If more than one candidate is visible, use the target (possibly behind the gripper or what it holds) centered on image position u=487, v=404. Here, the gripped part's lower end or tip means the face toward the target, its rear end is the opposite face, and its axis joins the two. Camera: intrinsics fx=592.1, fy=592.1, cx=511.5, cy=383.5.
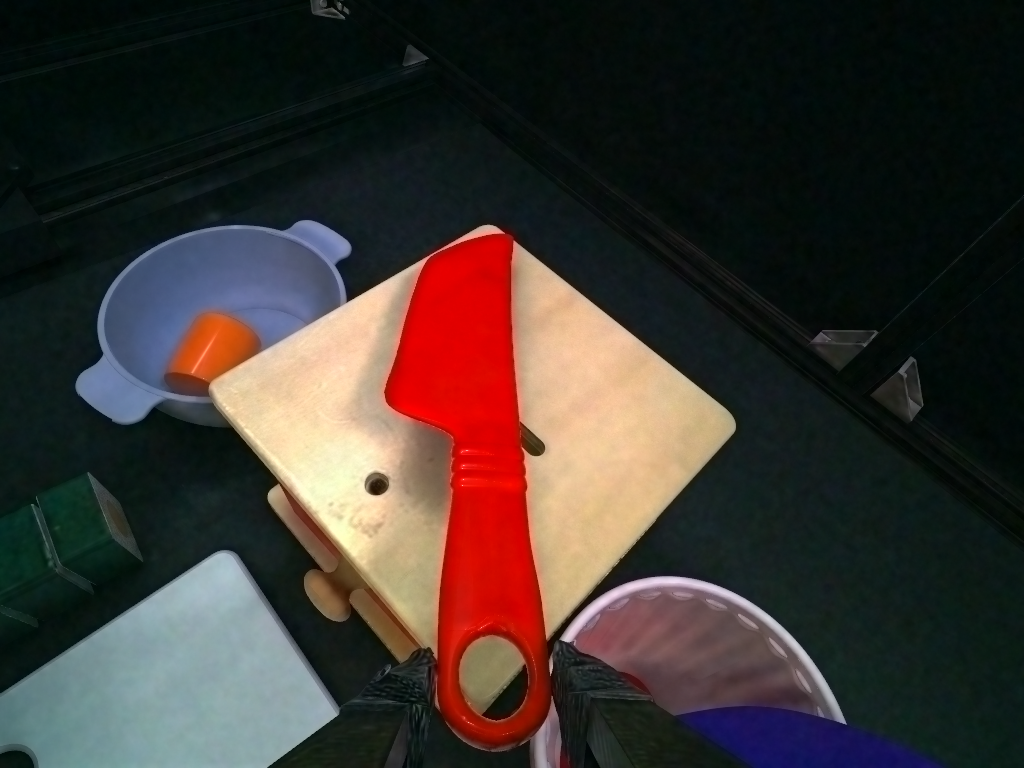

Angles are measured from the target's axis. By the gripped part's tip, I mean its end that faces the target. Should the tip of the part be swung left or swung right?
It should be swung left.

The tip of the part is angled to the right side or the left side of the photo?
It is angled to the right side.

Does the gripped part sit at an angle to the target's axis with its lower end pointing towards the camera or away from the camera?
Towards

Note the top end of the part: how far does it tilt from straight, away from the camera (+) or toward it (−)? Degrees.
11°

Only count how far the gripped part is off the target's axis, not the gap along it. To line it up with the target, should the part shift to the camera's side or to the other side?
the other side

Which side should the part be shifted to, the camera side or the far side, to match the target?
The far side, 18.9 mm.

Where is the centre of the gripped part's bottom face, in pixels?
(489, 401)

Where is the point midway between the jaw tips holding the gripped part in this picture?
(493, 658)

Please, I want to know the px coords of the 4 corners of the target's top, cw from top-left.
(199, 384), (489, 218), (744, 421), (482, 716)

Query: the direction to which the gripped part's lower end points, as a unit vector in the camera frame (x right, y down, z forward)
[-0.13, 0.71, 0.70]

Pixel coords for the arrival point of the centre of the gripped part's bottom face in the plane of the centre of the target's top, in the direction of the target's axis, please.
(480, 446)
